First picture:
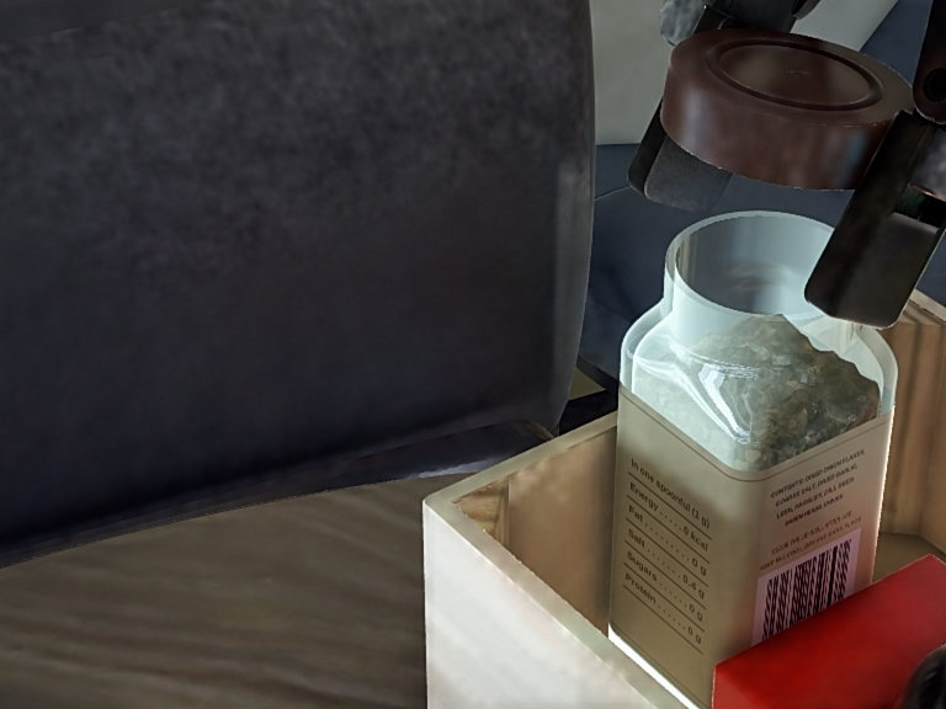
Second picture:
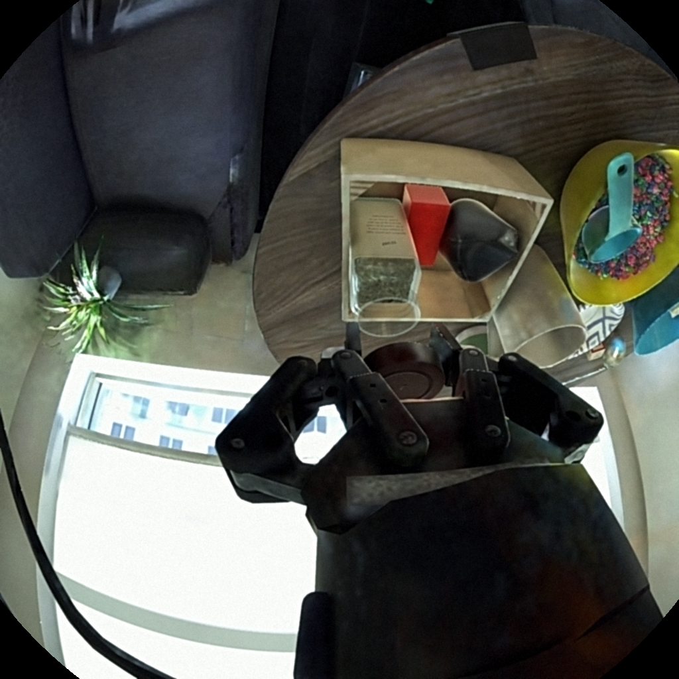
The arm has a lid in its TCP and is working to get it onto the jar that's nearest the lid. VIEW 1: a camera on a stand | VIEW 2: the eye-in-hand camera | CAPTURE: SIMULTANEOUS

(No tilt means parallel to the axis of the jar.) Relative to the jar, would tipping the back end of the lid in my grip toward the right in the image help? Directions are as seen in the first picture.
No
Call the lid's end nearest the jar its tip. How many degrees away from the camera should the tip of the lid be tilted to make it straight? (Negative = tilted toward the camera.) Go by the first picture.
8°
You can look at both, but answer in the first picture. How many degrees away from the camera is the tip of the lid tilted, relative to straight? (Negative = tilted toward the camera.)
-8°
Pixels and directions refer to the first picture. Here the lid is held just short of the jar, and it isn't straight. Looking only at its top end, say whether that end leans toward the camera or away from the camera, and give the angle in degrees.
Away from the camera, 8°
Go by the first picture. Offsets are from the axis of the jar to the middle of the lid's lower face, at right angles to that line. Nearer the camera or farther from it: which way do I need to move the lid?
Farther from it.
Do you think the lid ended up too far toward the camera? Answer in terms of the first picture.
Yes
